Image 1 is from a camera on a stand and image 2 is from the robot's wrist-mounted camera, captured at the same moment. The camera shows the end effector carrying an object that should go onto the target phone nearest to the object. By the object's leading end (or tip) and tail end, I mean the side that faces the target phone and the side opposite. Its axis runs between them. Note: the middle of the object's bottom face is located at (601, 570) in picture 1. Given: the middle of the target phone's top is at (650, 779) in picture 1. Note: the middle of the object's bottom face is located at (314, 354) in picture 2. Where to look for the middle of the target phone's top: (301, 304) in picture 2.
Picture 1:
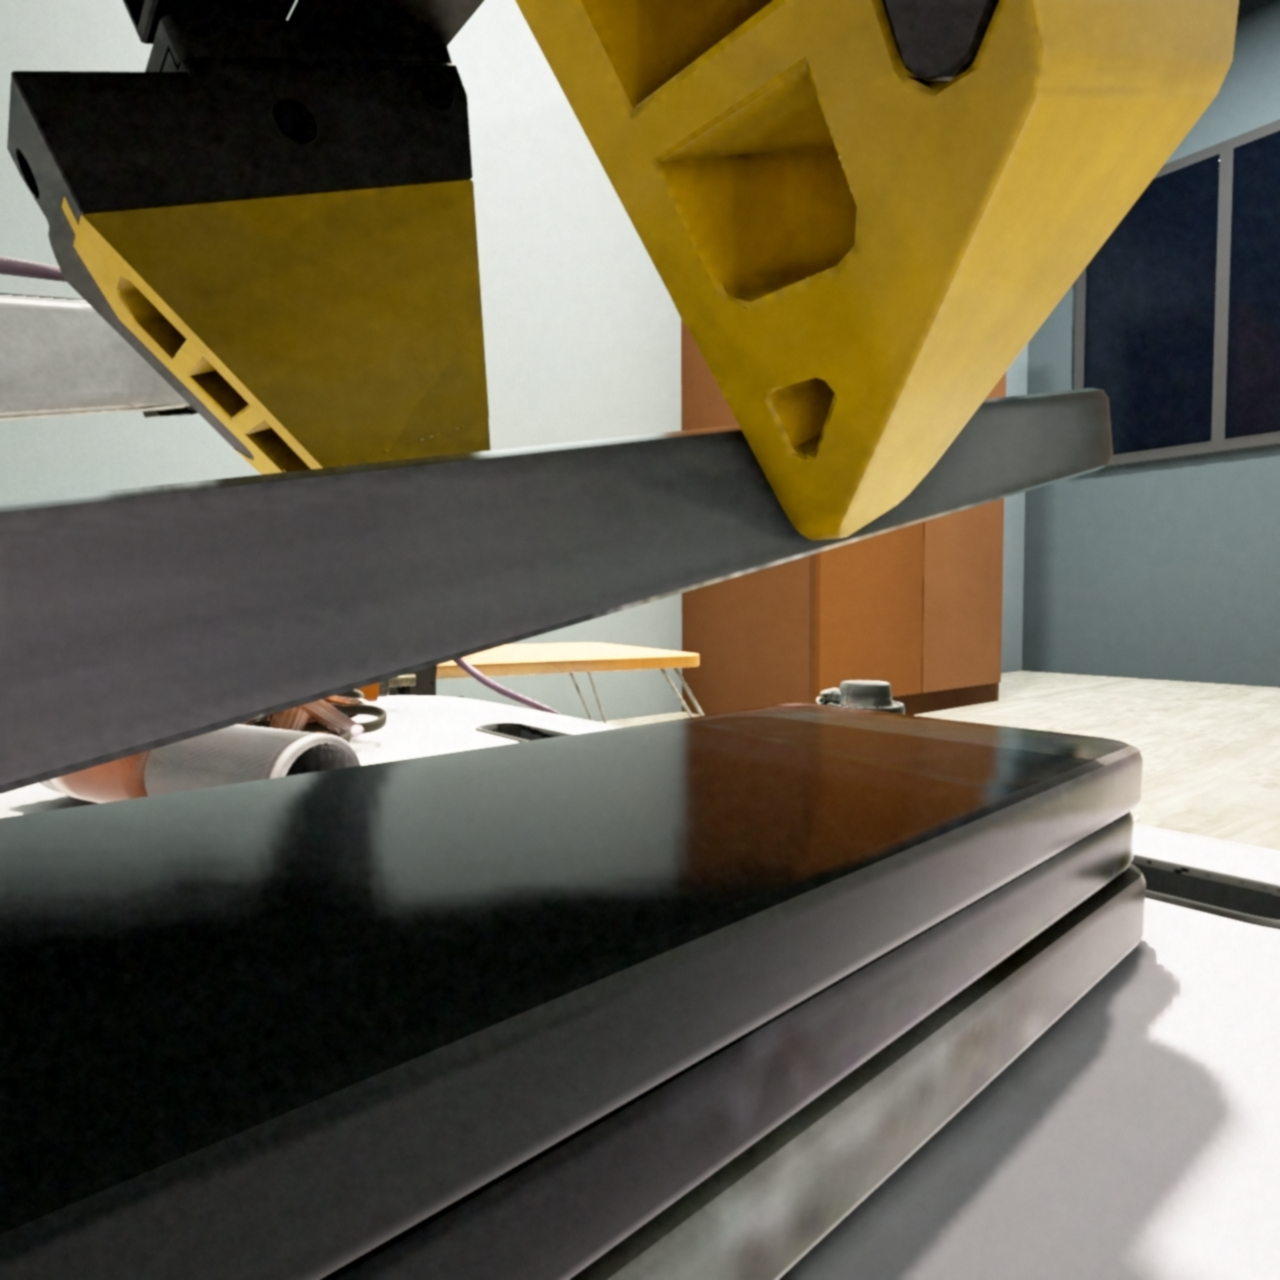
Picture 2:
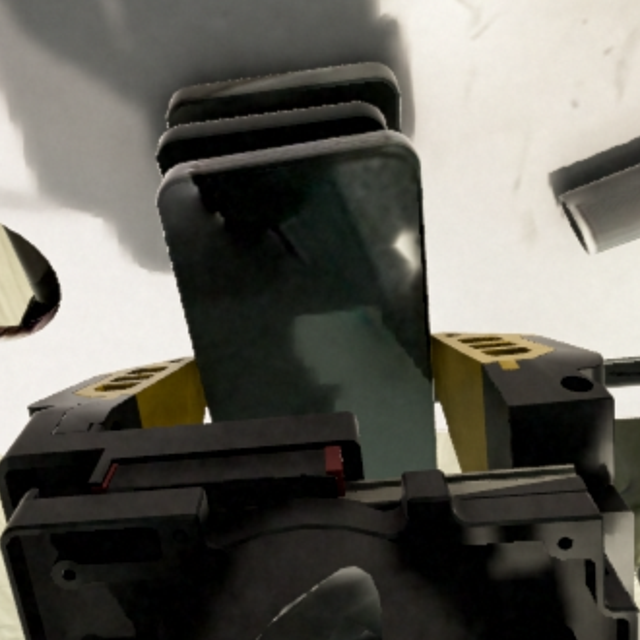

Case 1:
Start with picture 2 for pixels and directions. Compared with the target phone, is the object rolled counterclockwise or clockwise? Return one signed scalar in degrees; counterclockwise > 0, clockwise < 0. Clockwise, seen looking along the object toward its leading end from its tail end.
-0.9
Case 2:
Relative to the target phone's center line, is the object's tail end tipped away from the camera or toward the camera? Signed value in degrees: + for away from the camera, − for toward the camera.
-12.4
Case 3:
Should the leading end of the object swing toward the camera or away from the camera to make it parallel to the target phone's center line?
toward
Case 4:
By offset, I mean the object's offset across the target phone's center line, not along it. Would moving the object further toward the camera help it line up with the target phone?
No
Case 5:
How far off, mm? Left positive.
-3.5 mm
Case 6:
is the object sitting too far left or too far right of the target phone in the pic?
too far right
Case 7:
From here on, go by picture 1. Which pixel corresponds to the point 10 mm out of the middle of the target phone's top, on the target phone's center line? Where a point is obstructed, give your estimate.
(650, 702)
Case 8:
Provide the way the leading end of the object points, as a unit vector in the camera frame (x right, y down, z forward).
[0.18, 0.97, 0.17]
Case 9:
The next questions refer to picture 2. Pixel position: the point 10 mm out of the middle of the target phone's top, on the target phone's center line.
(302, 325)
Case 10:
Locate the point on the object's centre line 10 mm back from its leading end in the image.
(316, 376)
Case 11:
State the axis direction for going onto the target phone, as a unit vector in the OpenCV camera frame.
[0.00, -0.58, 0.81]
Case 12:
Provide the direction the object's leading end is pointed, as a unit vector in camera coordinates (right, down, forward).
[0.01, -0.40, 0.92]
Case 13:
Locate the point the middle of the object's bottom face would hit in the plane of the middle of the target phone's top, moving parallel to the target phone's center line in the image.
(309, 294)
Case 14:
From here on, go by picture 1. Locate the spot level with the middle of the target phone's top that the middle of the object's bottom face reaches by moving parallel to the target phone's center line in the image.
(602, 780)
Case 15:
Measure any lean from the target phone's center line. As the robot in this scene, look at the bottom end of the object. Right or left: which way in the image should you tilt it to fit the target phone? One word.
left
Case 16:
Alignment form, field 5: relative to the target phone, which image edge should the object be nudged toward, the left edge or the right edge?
Right edge
